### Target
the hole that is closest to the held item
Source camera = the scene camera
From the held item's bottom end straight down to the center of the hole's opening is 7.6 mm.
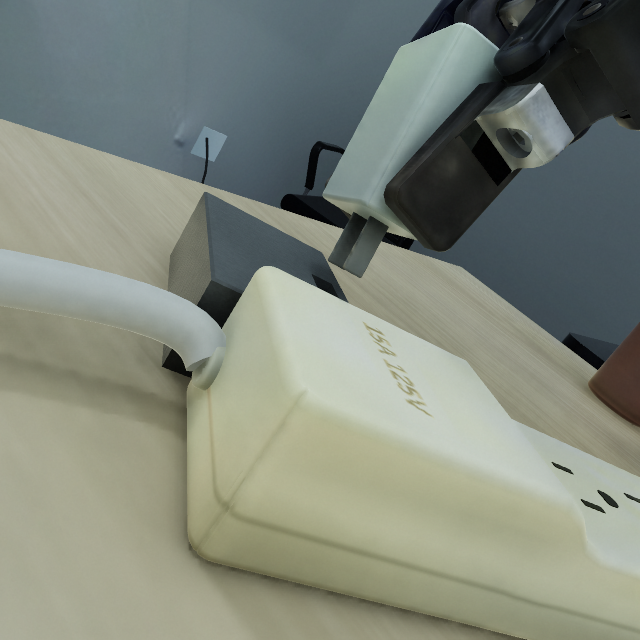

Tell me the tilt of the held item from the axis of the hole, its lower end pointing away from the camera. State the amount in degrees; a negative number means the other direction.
-14
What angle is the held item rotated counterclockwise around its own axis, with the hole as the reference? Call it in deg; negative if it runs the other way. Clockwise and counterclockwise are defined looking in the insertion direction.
-1
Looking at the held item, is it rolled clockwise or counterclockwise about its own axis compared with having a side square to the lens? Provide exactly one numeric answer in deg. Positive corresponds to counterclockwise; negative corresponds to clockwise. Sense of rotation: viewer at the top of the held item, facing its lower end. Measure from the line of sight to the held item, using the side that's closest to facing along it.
22
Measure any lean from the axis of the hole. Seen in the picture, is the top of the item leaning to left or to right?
left
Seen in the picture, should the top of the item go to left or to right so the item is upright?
right
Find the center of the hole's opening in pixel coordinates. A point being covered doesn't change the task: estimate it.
(326,289)
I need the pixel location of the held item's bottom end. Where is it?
(343,269)
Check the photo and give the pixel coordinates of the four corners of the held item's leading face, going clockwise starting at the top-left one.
(326,260), (342,268), (361,279), (344,270)
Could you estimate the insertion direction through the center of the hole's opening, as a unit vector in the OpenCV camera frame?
[-0.52, 0.79, 0.31]
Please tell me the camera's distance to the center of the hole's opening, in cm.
16.7 cm
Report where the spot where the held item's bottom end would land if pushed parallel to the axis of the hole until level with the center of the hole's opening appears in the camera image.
(329,291)
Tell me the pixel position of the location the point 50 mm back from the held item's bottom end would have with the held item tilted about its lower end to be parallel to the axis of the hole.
(449,106)
